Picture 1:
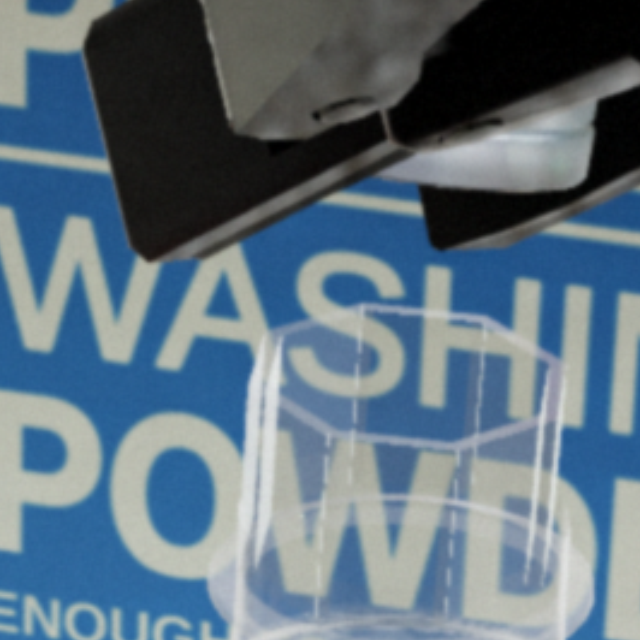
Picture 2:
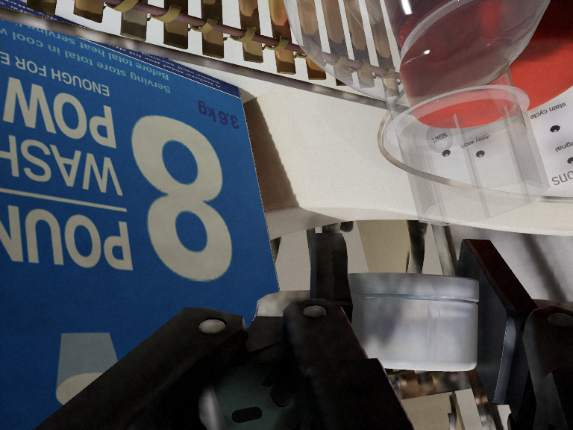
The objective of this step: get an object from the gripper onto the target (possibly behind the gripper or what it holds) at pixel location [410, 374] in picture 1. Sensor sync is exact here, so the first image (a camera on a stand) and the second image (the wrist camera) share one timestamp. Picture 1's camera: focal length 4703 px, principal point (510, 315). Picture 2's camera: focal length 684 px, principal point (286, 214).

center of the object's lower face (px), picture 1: (397, 151)
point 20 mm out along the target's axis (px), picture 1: (427, 146)
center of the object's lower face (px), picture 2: (408, 278)
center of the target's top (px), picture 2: (482, 205)
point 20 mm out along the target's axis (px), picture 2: (508, 300)
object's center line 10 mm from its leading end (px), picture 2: (407, 323)
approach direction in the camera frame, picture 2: [-0.17, -0.94, 0.29]
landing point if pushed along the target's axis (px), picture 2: (399, 241)
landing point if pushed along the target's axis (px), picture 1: (390, 246)

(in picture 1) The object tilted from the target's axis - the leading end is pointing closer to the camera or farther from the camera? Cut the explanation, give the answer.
closer

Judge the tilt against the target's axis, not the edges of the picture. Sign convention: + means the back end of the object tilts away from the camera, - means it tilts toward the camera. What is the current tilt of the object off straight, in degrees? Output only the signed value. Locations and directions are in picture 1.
+15

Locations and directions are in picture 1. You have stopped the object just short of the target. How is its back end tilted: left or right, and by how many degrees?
Right, 4°

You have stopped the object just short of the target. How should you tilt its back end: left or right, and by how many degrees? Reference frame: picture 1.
Left, 4°

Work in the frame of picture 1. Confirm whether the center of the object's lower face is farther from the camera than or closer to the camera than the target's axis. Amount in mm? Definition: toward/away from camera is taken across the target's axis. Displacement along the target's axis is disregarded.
23.8 mm farther

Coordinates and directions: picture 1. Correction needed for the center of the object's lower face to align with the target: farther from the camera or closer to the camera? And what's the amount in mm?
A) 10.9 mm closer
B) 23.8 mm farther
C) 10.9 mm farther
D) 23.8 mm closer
D

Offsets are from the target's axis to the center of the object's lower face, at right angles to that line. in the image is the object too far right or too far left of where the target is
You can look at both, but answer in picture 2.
too far left

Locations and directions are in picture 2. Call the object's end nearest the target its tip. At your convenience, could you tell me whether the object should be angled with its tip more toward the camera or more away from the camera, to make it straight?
Away

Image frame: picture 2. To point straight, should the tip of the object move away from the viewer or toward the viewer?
away
